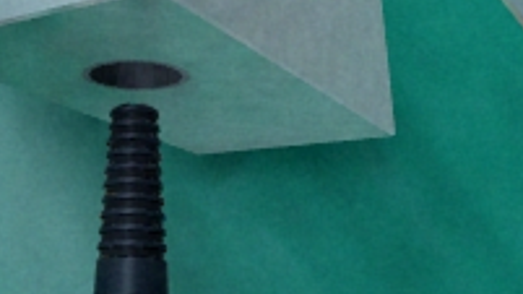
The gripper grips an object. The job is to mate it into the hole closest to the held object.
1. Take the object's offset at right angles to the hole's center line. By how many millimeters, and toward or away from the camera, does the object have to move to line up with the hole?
6.8 mm away from the camera.
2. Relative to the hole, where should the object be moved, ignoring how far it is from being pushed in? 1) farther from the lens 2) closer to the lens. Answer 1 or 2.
1
